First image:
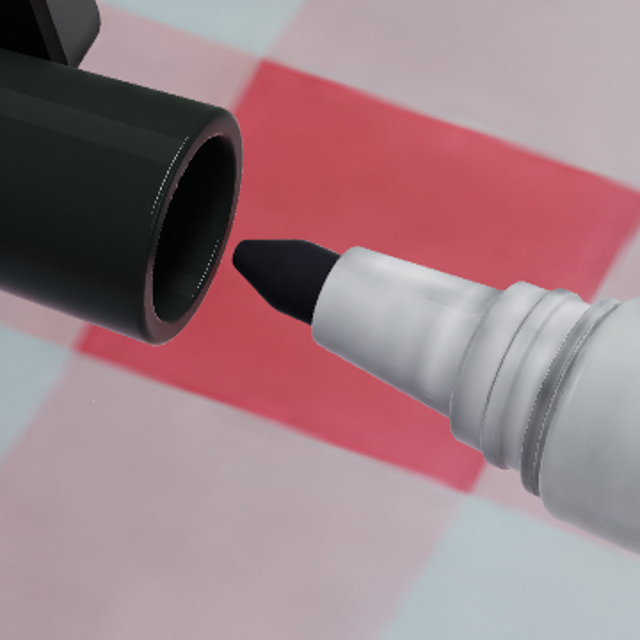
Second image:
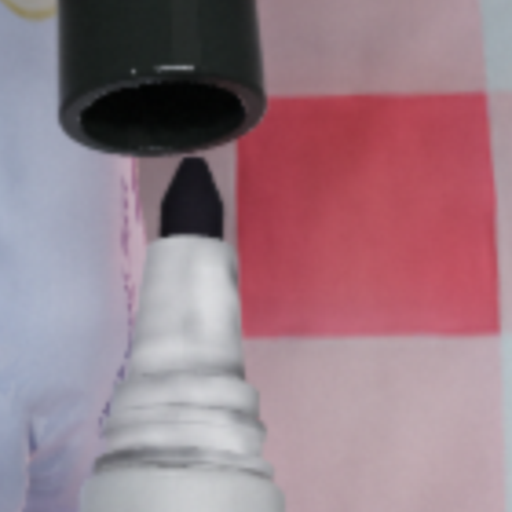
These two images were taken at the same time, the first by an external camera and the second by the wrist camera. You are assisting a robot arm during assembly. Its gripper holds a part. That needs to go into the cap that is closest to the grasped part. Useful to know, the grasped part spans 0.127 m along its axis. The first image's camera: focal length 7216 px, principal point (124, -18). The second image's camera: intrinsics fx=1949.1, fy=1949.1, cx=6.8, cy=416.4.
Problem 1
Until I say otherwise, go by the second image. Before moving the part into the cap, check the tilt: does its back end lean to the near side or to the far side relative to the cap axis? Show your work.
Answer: If it were straight, the part would be seen about 68° from end-on
It's seen about 70° from end-on
Its back end leans 70 - 68 = 2° to the far side, so its leading end points to the near side
So: far side

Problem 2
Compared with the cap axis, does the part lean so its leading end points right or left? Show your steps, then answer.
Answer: Leading end at (193, 158)
20 mm back along its center line: (185, 402)
If it were straight, that would be at (208, 399)
The difference has a component of 23.1 px left
At about 13.02 px/mm, that's 23.1 / 13.02 = 1.8 mm
Its back end leans asin(1.8 / 20) = 5° that way, so its leading end points right
So: right

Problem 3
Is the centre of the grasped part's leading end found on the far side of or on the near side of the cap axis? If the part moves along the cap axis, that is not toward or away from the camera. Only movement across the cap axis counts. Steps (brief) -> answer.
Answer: The second image: leading end at (193, 158), cap at (162, 117)
The first image: leading end at (236, 251), cap at (193, 228)
Let g be the gap along the axis, d the offset away from the second image's camera, and s the offset to the right in the second image
s ≈ 2.3 mm
In the second image it looks 3.4 mm out along the axis: 0.92 g + 0.4 d = 3.4
In the first image it looks 0.6 mm across the axis (down is positive): 0.57 d - 0.82 s = 0.6
Solving: g = 1.8 mm, d = 4.4 mm
So: far side
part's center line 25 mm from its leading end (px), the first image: (570, 394)
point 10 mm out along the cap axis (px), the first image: (332, 272)
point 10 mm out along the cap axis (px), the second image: (169, 238)
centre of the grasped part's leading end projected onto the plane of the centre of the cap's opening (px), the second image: (192, 137)
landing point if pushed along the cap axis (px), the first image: (212, 243)
